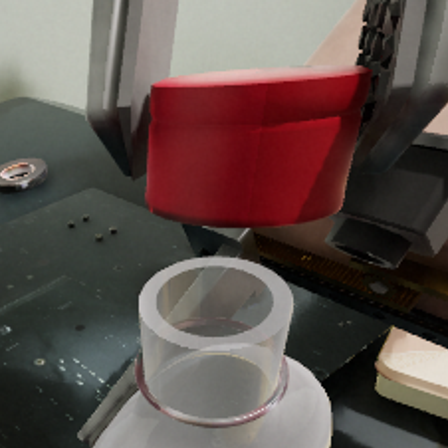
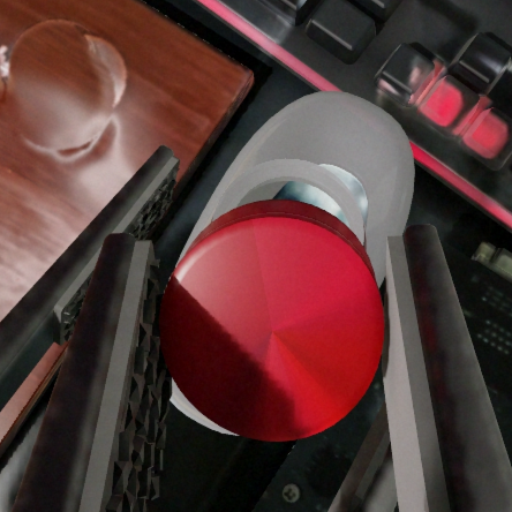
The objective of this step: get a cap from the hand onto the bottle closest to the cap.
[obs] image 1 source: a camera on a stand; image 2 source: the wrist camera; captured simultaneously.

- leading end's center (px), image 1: (236, 199)
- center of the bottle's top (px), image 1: (212, 298)
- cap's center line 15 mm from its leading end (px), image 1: (250, 95)
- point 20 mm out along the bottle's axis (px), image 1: (219, 187)
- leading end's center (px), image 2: (277, 301)
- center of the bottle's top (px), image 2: (287, 233)
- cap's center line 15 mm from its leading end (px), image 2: (273, 325)
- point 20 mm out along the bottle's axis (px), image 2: (288, 220)
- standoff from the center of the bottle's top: 12.2 mm
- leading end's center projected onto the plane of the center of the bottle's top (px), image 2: (277, 302)
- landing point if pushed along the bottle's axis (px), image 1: (230, 261)
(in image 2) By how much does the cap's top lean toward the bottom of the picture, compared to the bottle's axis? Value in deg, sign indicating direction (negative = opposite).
14
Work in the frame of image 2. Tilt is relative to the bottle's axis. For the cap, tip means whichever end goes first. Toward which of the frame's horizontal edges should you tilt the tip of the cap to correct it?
Toward the bottom edge
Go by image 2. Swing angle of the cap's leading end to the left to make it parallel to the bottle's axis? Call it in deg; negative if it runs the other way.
1
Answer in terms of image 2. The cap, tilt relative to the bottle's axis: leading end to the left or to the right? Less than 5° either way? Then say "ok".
ok
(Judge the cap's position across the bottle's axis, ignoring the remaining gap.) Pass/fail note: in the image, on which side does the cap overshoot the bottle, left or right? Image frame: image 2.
Left
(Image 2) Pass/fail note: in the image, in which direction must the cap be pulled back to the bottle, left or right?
Right
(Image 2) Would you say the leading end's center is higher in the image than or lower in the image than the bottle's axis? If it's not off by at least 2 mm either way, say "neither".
lower
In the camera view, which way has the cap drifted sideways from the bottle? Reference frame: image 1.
To the right
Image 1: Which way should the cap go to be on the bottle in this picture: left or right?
left
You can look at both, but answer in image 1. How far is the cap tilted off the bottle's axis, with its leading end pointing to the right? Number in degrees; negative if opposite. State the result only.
-3
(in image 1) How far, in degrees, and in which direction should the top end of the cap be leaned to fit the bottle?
3° to the left
